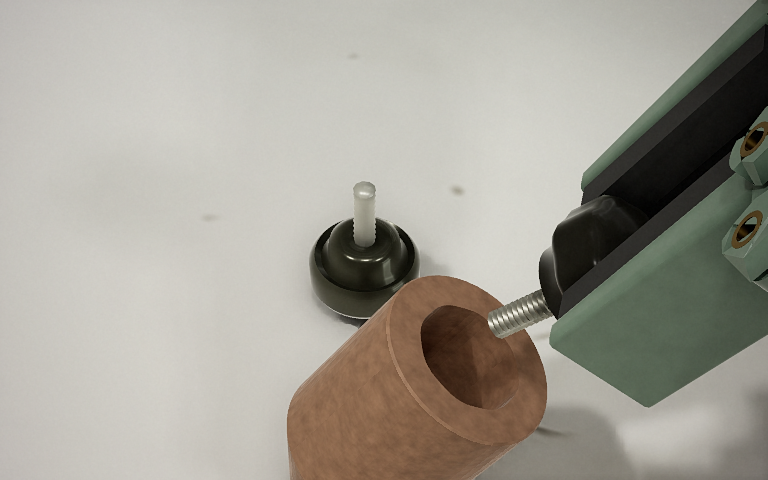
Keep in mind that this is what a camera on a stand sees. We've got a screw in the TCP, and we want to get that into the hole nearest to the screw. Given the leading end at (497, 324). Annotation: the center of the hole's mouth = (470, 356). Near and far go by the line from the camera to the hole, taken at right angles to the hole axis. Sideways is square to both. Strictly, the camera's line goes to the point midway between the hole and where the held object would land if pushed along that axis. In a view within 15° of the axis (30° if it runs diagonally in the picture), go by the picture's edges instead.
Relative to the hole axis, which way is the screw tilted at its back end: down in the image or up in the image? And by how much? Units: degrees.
Down, 14°
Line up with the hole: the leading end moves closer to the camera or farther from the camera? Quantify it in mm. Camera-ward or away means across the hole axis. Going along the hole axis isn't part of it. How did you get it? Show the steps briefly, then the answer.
Leading end at (497, 324), hole at (470, 356)
Gap along the axis ≈ 12.6 mm
Pushed straight in, it lands at (460, 357)
Its miss has a component of 8.1 px closer to the camera
Scale that way ≈ 3.36 px/mm
Offset = 8.1 / 3.36 = 2.4 mm
So: Farther, 2.4 mm
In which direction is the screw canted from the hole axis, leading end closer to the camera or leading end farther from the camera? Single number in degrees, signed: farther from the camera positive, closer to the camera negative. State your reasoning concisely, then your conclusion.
Leading end at (497, 324)
10 mm back along its center line: (538, 306)
If it were straight, that would be at (528, 297)
The difference has a component of 3.0 px farther from the camera
At about 3.31 px/mm, that's 3.0 / 3.31 = 0.9 mm
Its back end leans asin(0.9 / 10) = 5° that way, so its leading end points closer to the camera
So: -5
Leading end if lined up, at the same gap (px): (507, 324)
